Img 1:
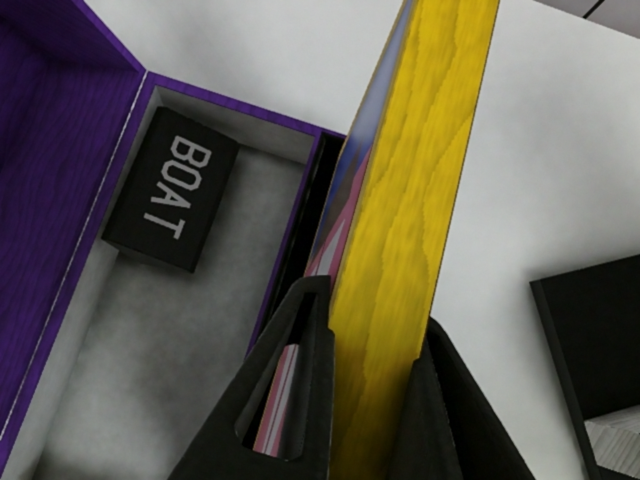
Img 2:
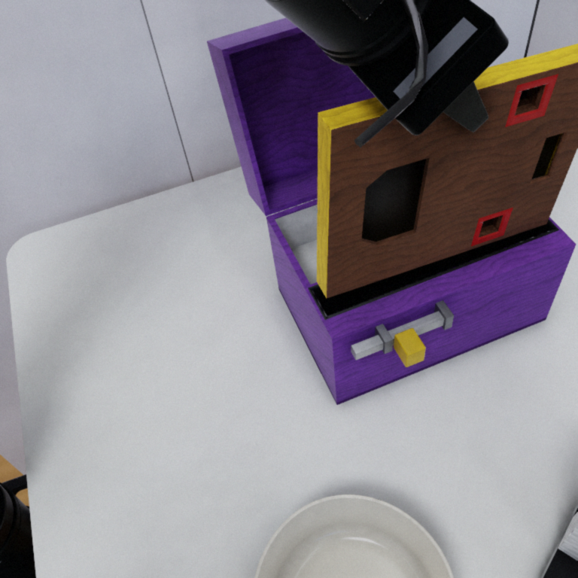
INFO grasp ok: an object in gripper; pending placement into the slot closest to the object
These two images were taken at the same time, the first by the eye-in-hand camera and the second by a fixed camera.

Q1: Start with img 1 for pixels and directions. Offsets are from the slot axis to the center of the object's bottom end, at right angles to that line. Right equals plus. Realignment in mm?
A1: -3.2 mm

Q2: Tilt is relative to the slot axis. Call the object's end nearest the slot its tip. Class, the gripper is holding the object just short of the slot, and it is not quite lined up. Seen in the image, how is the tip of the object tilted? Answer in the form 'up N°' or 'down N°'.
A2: down 4°

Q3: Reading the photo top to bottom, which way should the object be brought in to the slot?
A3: Toward the top

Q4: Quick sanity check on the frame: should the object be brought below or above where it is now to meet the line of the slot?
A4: Above
